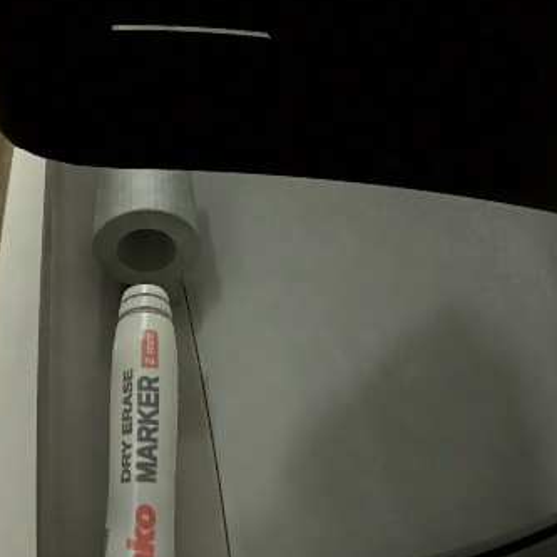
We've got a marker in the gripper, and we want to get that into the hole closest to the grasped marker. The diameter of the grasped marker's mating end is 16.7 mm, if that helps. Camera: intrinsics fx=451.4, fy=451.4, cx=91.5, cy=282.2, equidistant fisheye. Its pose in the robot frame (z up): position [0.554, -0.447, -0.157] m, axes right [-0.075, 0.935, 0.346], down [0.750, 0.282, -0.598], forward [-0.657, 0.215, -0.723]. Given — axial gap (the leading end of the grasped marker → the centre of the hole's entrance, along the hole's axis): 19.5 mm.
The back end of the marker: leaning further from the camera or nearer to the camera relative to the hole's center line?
Further
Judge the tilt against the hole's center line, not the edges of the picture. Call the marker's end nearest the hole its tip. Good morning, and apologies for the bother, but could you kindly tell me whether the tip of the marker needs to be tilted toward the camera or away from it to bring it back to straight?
Away
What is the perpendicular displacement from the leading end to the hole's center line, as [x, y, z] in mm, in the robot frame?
[0.0, 0.8, -0.4]
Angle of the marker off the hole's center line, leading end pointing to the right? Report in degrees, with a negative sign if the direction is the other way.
0
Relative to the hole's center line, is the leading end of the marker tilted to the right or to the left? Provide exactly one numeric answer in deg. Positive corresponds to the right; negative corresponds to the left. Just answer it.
0
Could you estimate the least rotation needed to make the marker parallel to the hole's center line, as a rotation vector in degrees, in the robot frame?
[0, -2, -1]
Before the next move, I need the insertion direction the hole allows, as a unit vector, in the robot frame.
[-1.00, 0.00, 0.00]
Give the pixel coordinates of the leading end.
(145, 298)
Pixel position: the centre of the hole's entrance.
(146, 251)
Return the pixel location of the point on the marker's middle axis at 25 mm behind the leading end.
(144, 377)
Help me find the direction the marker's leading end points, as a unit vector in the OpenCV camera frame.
[0.07, -0.77, 0.63]
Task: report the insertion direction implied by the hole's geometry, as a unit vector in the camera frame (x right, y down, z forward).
[0.08, -0.75, 0.66]
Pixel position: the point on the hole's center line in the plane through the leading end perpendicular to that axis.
(146, 299)
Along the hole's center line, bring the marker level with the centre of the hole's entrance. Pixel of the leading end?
(144, 249)
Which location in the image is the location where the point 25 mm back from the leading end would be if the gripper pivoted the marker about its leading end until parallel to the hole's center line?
(144, 375)
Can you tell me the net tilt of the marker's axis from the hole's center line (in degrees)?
2°
